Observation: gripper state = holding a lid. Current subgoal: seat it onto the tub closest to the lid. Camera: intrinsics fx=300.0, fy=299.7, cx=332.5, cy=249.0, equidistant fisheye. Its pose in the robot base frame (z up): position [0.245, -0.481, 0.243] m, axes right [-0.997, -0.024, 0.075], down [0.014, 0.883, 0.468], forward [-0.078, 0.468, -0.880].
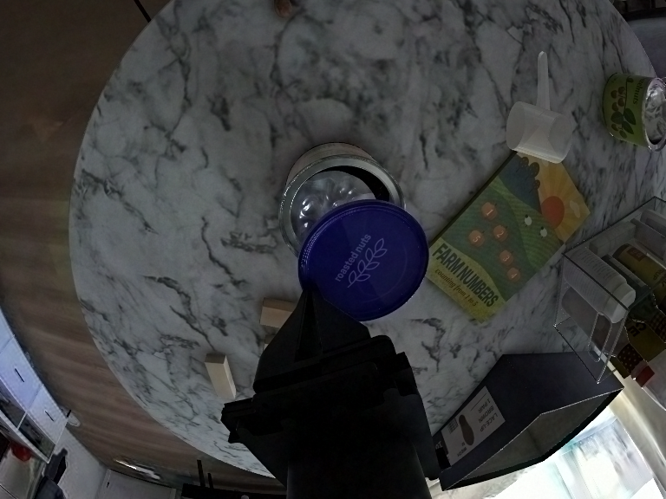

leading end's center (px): (364, 263)
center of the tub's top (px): (343, 218)
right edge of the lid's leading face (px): (425, 242)
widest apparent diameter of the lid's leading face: 132 px
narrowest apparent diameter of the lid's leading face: 114 px
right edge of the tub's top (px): (405, 199)
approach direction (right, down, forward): [-0.08, -0.47, 0.88]
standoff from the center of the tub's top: 13.9 mm
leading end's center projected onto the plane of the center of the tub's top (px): (361, 253)
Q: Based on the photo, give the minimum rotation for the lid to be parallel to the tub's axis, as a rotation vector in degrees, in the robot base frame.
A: [-4, 3, 0]
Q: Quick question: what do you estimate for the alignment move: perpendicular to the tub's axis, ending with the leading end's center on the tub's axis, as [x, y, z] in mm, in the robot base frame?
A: [13.3, -26.1, 0.0]
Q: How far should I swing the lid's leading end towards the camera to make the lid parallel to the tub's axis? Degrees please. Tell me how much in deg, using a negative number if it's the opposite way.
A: 2
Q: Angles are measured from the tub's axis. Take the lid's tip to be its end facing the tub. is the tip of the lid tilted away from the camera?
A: yes
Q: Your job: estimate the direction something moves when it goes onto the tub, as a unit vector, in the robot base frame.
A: [0.00, 0.00, -1.00]
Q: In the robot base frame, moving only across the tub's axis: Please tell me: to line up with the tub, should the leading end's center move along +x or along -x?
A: +x
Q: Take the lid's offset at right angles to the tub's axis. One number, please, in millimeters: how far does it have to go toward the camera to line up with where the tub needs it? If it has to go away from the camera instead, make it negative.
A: +29.0 mm
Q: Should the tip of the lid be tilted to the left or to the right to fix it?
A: The tip should be tilted to the right.
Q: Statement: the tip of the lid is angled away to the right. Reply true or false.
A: false
